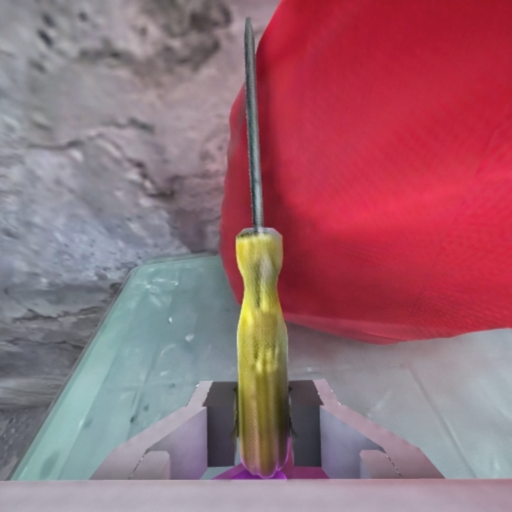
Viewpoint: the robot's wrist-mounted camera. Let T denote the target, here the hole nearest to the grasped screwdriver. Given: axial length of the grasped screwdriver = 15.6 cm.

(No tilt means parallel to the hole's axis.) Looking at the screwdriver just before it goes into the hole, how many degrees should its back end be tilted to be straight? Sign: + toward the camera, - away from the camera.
-21°

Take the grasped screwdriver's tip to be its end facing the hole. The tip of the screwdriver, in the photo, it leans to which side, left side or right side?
left

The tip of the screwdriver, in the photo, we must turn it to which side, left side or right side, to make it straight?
right

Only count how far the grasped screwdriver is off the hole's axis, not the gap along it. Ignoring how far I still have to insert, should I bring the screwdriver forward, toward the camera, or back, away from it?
I should bring it forward.

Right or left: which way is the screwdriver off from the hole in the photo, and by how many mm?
Right, 4 mm

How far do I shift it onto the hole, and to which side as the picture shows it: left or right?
4 mm to the left
